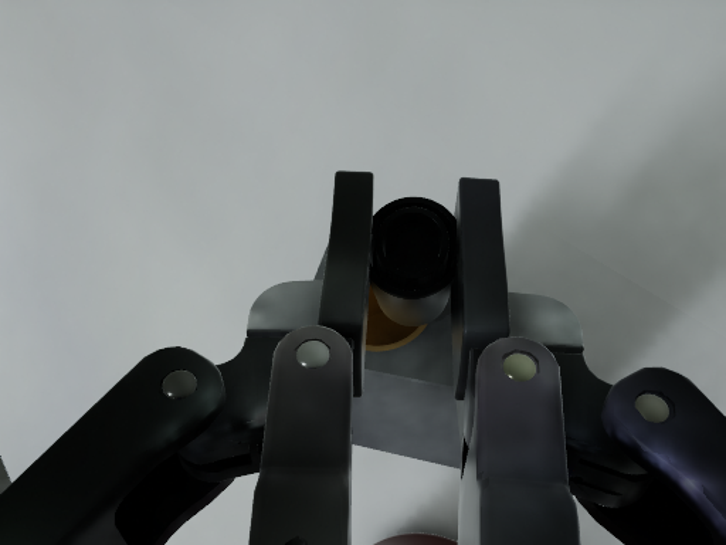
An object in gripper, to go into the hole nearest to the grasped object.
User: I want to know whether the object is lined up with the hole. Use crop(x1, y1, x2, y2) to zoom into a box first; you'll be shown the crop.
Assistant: crop(350, 140, 620, 410)
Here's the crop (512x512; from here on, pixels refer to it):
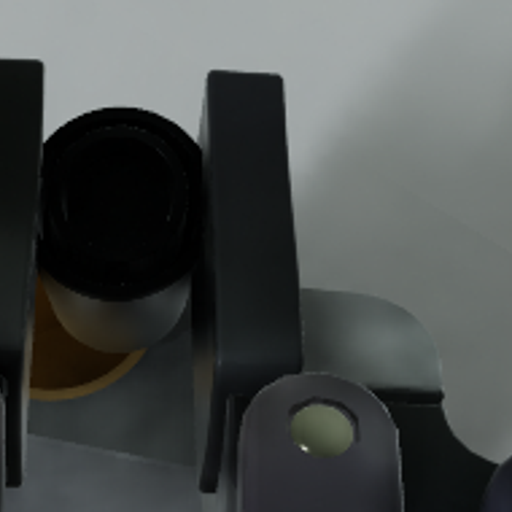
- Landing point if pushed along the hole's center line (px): (121, 301)
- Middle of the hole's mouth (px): (58, 309)
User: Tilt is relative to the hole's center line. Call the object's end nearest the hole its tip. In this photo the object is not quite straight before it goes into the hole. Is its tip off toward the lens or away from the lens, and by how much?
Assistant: Away from the lens, 20°
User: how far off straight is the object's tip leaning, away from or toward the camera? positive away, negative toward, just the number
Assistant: +20°
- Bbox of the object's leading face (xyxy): [48, 216, 188, 354]
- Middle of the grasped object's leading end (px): (118, 284)
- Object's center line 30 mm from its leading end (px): (119, 204)
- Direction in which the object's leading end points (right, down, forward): [0.06, 0.29, 0.96]
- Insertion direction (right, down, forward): [0.14, 0.59, 0.80]
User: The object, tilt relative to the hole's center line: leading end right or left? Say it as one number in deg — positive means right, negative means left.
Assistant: -2
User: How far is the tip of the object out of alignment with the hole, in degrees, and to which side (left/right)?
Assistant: 2 degrees, left
